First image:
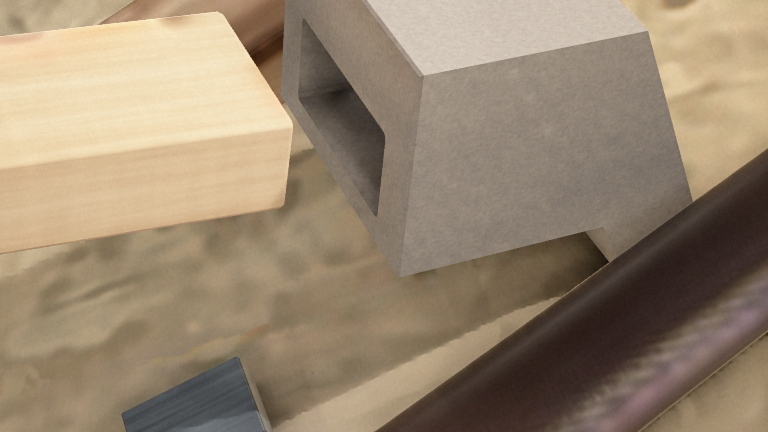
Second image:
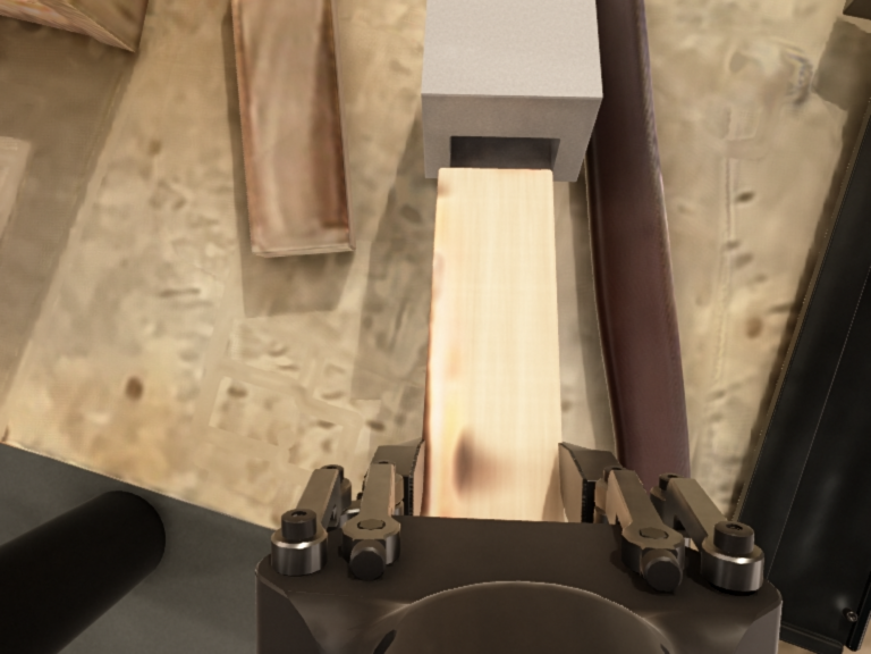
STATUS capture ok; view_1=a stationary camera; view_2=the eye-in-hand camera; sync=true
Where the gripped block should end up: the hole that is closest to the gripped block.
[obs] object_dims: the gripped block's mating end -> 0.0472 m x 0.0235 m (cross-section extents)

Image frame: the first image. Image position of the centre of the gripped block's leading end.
(253, 106)
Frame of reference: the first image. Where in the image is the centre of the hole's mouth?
(339, 115)
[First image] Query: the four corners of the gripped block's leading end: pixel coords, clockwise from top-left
(222, 8), (296, 122), (285, 209), (215, 92)
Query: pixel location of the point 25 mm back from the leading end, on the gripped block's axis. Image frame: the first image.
(147, 121)
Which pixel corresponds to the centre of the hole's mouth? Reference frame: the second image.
(502, 154)
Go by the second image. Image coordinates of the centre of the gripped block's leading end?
(494, 185)
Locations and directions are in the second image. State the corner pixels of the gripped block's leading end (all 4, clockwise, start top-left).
(438, 166), (552, 168), (546, 203), (440, 201)
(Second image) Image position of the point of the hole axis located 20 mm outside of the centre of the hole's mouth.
(502, 192)
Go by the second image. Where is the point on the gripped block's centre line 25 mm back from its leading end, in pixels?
(493, 233)
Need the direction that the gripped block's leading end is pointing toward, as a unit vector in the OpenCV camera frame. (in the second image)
[0.05, -0.89, 0.45]
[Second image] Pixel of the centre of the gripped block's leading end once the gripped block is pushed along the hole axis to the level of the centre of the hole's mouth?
(494, 148)
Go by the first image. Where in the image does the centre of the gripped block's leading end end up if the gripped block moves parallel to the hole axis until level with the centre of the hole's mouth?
(333, 90)
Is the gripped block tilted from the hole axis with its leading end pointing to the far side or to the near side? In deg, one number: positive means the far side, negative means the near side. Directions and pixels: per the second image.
3.7
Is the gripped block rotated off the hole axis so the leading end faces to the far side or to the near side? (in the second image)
far side
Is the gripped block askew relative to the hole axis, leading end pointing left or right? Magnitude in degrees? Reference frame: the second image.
right, 0.4°
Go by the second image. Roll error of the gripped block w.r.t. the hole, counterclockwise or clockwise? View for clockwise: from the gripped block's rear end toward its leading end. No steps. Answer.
counterclockwise
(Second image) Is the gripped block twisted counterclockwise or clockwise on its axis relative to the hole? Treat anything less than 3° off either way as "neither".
neither
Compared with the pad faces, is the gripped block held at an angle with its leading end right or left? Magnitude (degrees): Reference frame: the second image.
right, 1.0°
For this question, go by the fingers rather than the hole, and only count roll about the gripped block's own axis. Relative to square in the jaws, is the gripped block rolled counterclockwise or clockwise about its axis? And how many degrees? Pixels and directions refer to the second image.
0.0°
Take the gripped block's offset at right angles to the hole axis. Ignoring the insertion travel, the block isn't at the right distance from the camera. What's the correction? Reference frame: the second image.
Move it farther from the camera.
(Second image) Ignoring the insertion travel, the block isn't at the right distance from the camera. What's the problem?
It's too close to the camera.
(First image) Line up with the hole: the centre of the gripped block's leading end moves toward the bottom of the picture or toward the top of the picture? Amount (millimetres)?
down, 5.9 mm
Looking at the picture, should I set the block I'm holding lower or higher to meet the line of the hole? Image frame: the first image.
lower
